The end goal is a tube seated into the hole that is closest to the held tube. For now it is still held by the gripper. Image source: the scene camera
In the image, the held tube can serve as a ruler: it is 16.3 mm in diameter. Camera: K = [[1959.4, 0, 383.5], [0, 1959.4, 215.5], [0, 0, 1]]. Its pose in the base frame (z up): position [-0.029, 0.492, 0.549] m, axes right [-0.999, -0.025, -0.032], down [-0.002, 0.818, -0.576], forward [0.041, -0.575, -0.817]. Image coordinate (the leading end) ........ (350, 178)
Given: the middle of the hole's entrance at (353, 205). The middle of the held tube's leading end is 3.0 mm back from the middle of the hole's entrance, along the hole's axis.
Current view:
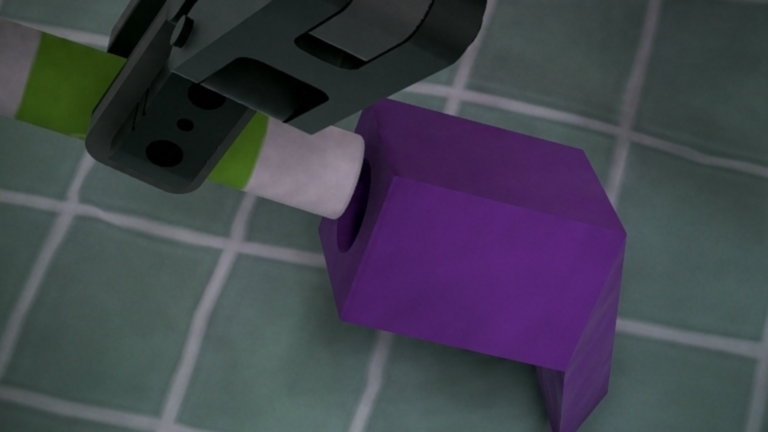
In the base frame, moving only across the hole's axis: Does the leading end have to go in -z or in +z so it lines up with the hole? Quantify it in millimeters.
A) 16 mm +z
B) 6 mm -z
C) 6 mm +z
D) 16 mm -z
B
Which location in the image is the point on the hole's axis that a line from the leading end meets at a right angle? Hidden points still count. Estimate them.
(338, 201)
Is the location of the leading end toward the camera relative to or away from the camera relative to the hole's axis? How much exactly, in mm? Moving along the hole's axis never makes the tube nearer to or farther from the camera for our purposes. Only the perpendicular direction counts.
toward, 4 mm
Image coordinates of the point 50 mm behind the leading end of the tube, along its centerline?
(89, 94)
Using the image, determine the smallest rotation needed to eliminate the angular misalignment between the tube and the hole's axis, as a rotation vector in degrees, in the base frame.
[-2, 0, 4]
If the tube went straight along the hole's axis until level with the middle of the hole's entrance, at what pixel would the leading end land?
(365, 182)
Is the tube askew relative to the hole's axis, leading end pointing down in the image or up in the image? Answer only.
down
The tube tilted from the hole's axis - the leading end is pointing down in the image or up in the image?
down
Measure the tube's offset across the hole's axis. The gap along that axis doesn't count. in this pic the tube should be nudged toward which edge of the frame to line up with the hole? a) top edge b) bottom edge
b
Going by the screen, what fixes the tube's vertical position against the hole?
Bring it lower
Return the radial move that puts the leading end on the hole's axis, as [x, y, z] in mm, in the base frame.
[2.4, 1.3, -5.7]
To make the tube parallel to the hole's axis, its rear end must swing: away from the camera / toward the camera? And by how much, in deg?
toward, 3 deg
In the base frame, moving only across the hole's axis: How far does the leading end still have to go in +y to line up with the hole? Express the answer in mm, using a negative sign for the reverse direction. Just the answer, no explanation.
1
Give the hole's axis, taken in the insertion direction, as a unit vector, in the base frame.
[-0.92, 0.00, -0.39]
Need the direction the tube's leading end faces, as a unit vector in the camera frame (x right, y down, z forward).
[0.93, 0.29, 0.23]
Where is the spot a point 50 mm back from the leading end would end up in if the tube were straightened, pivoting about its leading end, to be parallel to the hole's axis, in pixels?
(86, 112)
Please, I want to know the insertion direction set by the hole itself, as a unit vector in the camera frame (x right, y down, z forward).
[0.93, 0.23, 0.28]
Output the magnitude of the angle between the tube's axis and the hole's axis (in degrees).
5 deg
